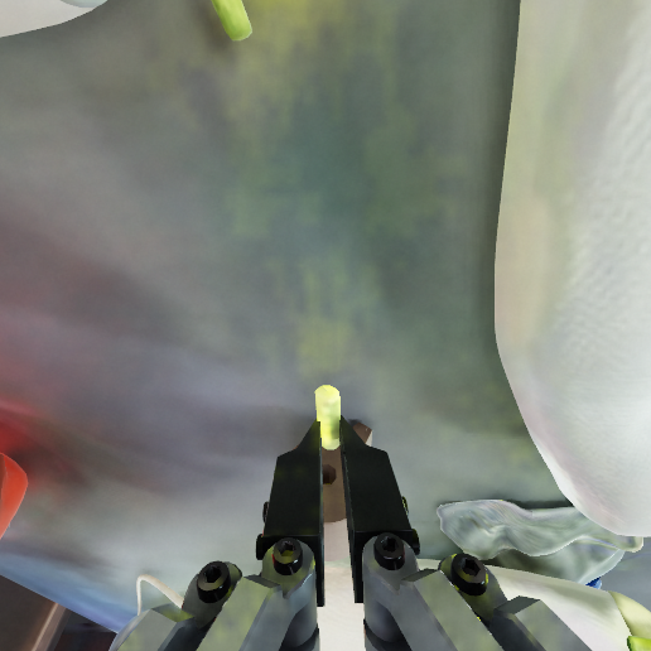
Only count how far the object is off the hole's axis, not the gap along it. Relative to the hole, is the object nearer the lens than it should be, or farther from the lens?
Nearer
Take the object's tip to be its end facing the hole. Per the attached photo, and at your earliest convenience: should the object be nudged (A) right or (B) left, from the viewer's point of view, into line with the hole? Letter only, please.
B
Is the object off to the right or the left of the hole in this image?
The right
